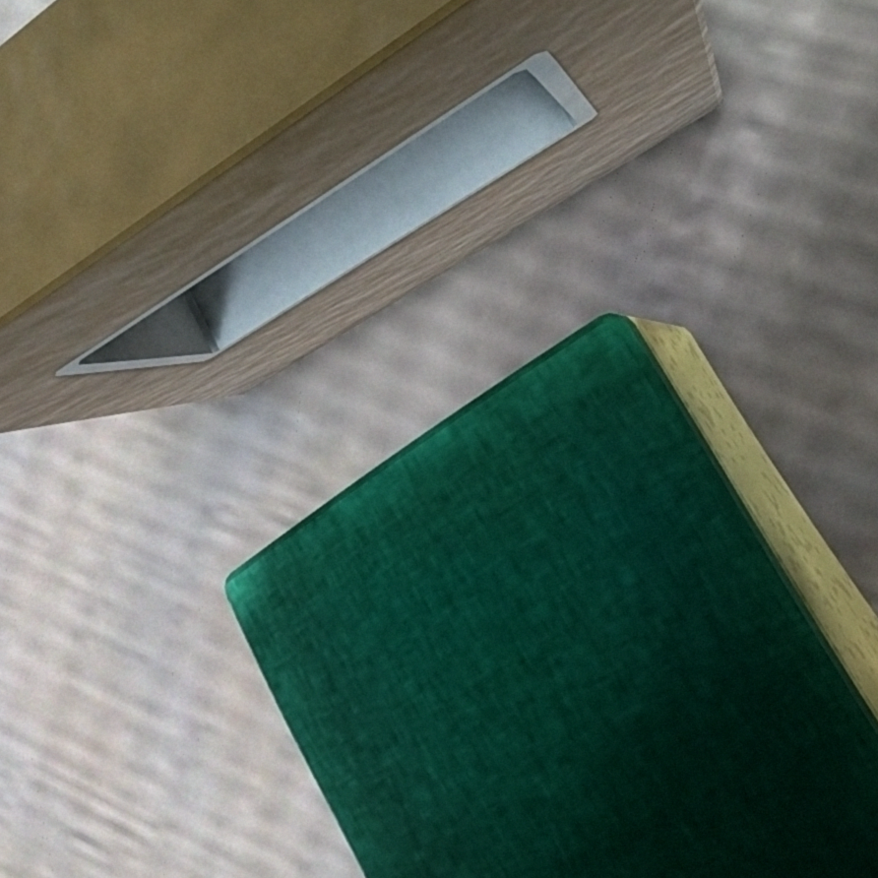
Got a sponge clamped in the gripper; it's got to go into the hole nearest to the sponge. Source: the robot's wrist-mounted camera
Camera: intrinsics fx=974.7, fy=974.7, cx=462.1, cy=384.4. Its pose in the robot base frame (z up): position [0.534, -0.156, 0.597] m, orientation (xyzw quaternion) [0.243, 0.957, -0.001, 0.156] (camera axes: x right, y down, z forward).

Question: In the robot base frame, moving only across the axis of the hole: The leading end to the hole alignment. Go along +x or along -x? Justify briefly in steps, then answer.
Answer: Move right ≈ -0.1 mm, along [-0.94, 0.00, -0.34]
Move farther from the camera ≈ 1.6 mm, along [0.34, 0.00, -0.94]
x: -0.1 × -0.94 + 1.6 × 0.34 = 0.6 mm
Final answer: +x

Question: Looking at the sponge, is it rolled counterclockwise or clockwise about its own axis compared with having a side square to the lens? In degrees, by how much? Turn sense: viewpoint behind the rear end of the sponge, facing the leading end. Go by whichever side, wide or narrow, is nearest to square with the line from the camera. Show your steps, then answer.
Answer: Across its leading end, its midline runs from [285, 562] to [646, 310]
Square to the camera, that would run from [234, 566] to [658, 332]
So it's rolled about 27° counterclockwise
Final answer: Counterclockwise, 27°

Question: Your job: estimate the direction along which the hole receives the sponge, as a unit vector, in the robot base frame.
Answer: [0.00, -1.00, 0.00]

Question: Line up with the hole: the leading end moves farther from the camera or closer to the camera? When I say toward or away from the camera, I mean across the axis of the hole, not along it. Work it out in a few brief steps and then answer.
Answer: Leading end at [448, 448], hole at [338, 238]
Gap along the axis ≈ 32.8 mm
Pushed straight in, it lands at [337, 235]
Its miss has a component of 3.2 px closer to the camera
Scale that way ≈ 1.98 px/mm
Offset = 3.2 / 1.98 = 1.6 mm
Final answer: Farther

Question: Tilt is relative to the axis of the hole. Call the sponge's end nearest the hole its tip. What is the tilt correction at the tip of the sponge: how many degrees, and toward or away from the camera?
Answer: 11° toward the camera

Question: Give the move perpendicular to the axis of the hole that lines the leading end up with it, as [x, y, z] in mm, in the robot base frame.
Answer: [0.6, 0.0, -1.5]

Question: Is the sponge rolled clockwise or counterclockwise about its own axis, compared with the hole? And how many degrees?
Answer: Counterclockwise, 7°

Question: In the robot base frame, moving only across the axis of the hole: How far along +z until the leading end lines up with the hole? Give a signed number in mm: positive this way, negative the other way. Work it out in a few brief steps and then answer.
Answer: Move right ≈ -0.1 mm, along [-0.94, 0.00, -0.34]
Move farther from the camera ≈ 1.6 mm, along [0.34, 0.00, -0.94]
z: -0.1 × -0.34 + 1.6 × -0.94 = -1.5 mm
Final answer: -1.5
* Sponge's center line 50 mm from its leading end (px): [643, 804]
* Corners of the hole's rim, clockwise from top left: [72, 365], [524, 66], [581, 123], [213, 354]
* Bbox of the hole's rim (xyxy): [72, 66, 581, 365]
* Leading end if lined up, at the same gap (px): [448, 449]
